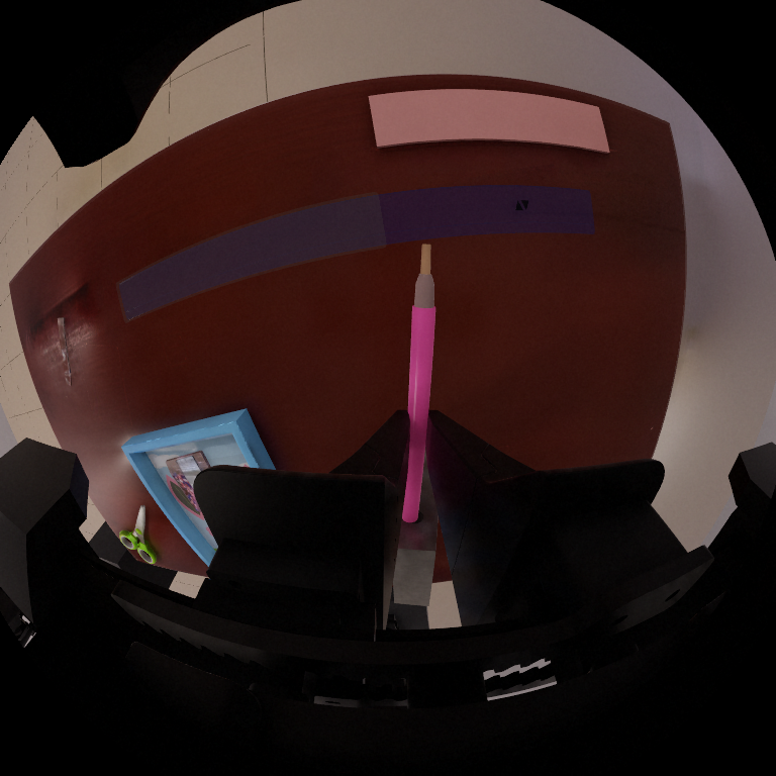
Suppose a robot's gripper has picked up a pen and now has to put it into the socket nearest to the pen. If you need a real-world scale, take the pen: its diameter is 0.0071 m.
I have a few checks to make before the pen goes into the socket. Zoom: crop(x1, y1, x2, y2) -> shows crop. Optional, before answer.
crop(340, 450, 450, 560)
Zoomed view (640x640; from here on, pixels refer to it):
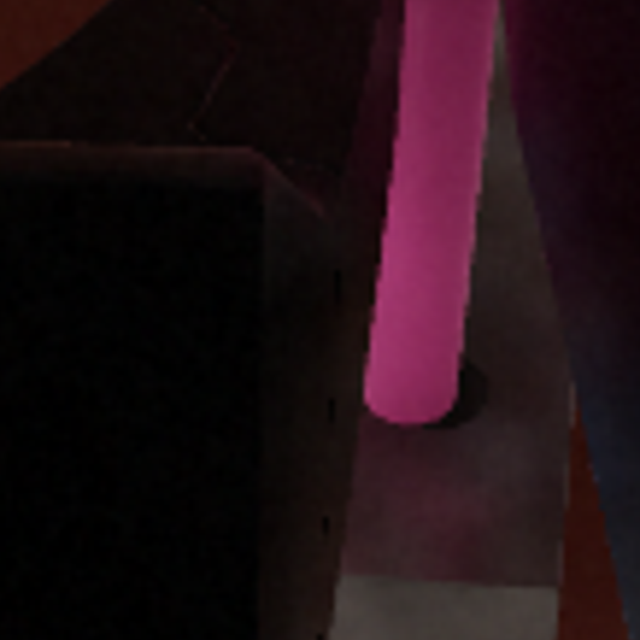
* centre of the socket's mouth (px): (435, 391)
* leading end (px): (408, 389)
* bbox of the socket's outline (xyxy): [381, 353, 489, 430]
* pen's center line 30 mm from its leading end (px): (435, 86)
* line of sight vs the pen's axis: 42°
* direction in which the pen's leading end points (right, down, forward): [-0.02, 0.91, 0.41]
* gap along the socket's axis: 2.1 mm
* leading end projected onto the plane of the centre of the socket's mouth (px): (408, 408)

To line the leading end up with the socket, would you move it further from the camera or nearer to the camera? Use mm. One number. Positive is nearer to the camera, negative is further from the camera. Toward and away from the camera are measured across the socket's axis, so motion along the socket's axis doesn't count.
-1.8

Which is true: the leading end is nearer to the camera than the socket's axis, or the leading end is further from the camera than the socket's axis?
nearer

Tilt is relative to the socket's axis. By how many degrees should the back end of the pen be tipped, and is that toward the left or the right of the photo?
3°, toward the left.

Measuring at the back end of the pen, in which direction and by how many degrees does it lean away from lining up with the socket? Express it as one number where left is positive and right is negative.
-3°
